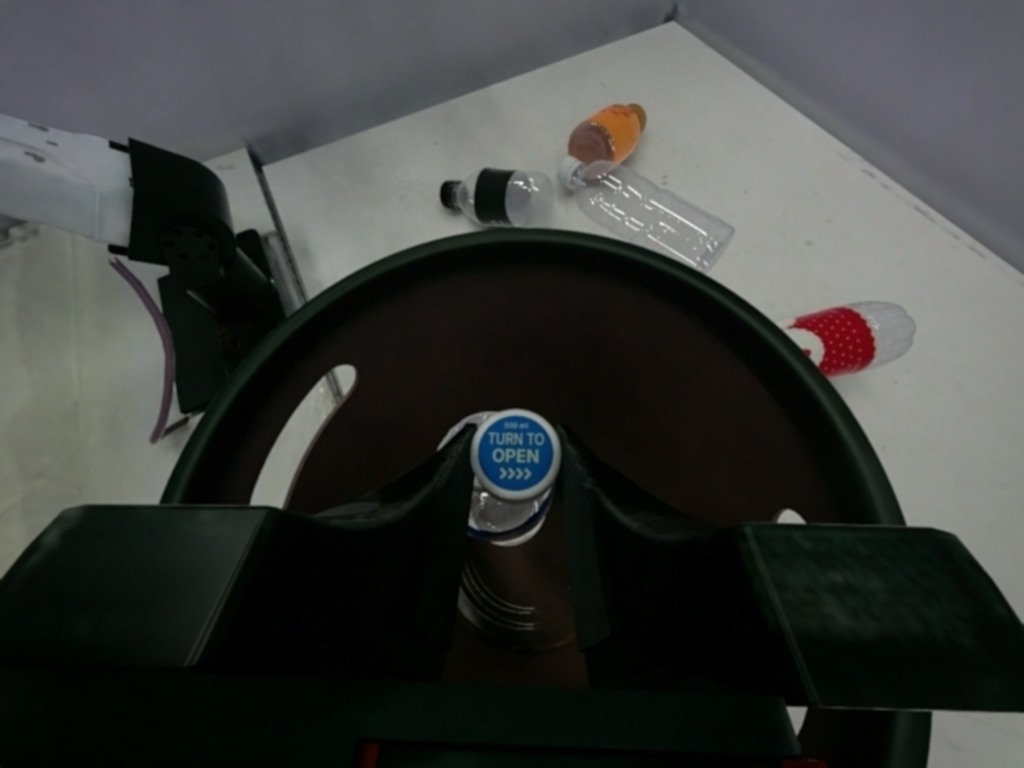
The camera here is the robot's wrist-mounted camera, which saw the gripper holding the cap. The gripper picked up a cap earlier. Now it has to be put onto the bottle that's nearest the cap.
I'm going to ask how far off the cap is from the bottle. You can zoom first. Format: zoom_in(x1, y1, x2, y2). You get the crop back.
zoom_in(410, 370, 610, 570)
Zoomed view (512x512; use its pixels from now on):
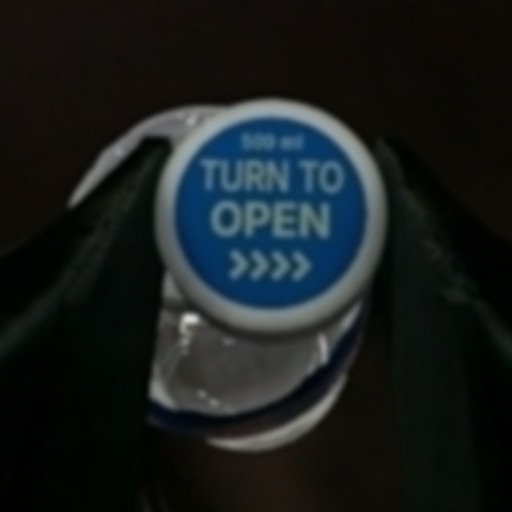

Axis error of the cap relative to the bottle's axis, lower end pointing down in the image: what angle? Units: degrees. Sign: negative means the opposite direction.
-3.3

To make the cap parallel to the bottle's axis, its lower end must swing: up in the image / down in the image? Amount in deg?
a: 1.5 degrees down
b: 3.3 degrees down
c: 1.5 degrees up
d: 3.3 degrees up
b

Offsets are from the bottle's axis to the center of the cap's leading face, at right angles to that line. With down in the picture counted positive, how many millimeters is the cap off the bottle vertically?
7.0 mm

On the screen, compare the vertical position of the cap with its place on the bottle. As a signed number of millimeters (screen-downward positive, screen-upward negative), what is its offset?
+7.0 mm

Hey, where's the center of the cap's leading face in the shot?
[272, 230]

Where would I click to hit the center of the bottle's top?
[184, 191]

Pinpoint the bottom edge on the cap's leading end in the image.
[273, 345]

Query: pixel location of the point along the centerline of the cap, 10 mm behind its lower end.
[271, 217]

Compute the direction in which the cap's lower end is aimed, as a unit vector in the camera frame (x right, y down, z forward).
[0.03, 0.36, 0.93]

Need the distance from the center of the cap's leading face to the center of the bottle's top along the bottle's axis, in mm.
4.6 mm

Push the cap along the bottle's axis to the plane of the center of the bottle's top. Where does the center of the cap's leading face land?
[273, 237]

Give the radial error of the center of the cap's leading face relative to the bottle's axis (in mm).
15.0 mm
